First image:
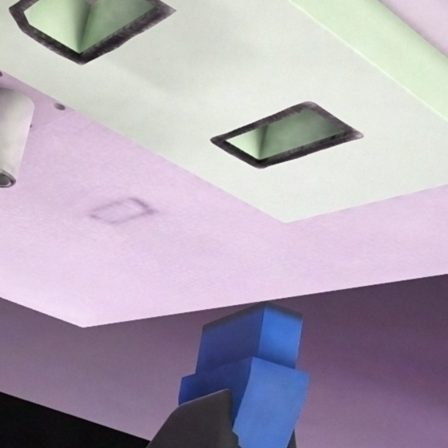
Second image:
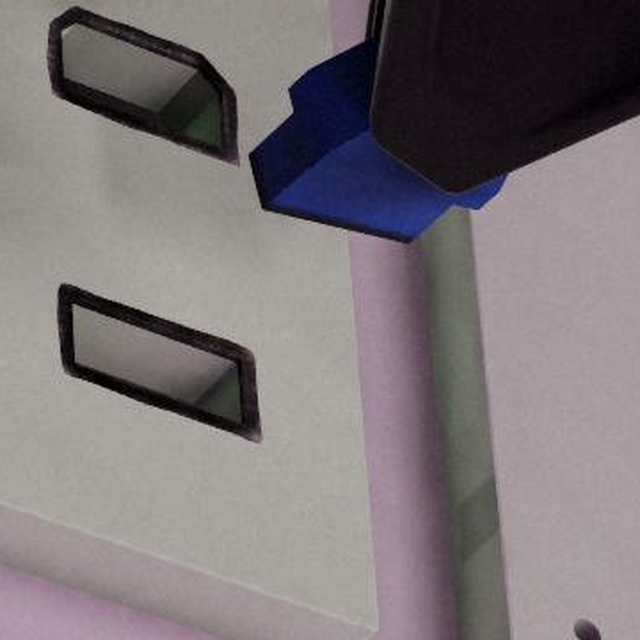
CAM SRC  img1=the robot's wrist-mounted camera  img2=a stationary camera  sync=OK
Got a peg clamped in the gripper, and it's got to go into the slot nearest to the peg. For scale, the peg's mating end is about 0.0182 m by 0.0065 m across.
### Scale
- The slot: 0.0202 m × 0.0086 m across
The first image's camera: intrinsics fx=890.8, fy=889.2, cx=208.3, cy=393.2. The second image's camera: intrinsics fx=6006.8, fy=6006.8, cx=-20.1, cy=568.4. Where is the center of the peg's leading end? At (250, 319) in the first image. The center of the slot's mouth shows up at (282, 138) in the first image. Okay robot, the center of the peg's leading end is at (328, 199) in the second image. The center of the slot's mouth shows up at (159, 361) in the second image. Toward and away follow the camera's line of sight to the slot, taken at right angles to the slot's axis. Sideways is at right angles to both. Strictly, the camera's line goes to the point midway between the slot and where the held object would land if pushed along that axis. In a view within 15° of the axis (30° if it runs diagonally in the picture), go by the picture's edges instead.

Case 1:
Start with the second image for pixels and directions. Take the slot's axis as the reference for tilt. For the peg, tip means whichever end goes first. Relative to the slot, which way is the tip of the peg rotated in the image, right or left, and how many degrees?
Left, 2.6 degrees

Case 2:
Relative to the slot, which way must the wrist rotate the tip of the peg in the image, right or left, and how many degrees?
Right, 2.6 degrees

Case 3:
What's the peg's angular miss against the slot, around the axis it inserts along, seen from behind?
11.3 degrees counterclockwise

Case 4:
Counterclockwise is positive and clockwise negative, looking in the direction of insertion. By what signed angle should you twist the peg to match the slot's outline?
-11.3°

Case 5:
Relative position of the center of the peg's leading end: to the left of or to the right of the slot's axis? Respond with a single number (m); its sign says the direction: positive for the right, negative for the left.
0.0006

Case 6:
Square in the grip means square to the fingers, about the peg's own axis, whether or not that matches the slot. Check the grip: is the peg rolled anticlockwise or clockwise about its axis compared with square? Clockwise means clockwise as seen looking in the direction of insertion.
Anticlockwise
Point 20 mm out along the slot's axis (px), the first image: (258, 259)
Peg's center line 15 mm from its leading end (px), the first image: (235, 417)
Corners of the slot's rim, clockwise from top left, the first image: (219, 141), (310, 108), (349, 134), (258, 164)
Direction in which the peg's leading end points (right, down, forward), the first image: [0.16, -0.96, 0.22]
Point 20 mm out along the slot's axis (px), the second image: (269, 250)
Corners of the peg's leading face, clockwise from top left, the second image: (247, 153), (394, 189), (409, 244), (261, 209)
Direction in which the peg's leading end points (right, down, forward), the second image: [-0.56, 0.50, 0.66]
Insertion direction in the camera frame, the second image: [-0.52, 0.52, 0.68]
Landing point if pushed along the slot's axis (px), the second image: (163, 366)
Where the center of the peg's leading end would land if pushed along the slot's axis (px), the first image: (286, 138)
